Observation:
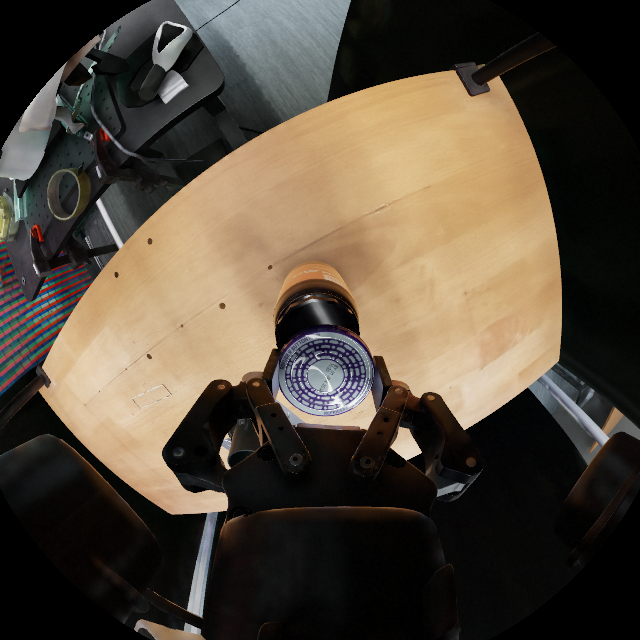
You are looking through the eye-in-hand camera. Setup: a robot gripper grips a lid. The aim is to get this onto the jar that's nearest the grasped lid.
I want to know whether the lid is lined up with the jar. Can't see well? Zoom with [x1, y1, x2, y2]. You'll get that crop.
[240, 260, 420, 440]
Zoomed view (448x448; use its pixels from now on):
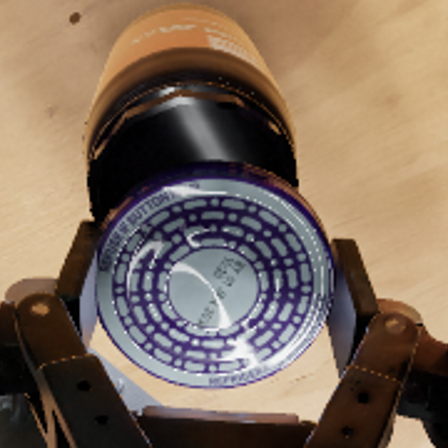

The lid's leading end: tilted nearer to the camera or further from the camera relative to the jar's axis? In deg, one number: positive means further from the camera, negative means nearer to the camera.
9

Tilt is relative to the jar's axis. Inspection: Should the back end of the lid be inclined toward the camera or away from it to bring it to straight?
The back end should be inclined 9° away from the camera.

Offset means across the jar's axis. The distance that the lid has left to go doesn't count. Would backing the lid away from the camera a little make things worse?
Yes

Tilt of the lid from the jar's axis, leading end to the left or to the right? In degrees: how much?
2 deg right
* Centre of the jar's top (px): (194, 197)
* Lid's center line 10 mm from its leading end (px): (213, 292)
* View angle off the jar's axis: 27 deg
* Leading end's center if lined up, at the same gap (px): (196, 218)
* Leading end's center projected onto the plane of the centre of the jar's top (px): (209, 252)
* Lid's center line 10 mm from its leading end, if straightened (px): (215, 296)
